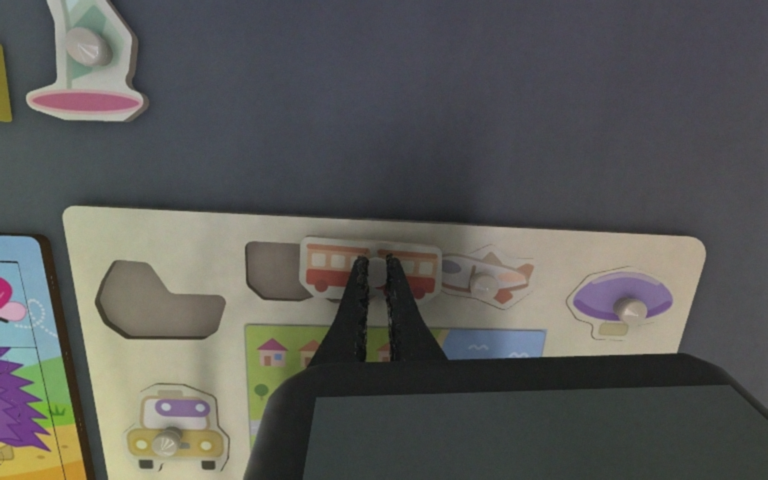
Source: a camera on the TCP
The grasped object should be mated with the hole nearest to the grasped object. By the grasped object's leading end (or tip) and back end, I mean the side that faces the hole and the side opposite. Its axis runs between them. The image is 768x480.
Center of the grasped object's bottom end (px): [372, 269]
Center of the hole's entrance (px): [316, 274]
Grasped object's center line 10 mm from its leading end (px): [372, 277]
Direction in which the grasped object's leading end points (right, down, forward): [-0.05, -0.22, 0.97]
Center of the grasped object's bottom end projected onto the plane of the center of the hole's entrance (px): [372, 268]

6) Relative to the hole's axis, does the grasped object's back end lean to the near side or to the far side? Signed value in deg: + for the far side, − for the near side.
-1

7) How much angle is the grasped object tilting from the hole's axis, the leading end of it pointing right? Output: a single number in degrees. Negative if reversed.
0

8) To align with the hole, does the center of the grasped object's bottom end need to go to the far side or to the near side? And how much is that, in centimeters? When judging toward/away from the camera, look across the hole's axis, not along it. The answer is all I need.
Far side, 0.76 cm

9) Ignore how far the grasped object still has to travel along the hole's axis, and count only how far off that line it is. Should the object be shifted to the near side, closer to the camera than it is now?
No

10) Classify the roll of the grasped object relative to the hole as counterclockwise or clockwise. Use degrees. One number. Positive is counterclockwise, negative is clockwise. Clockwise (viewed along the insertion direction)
-1
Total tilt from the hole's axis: 1°
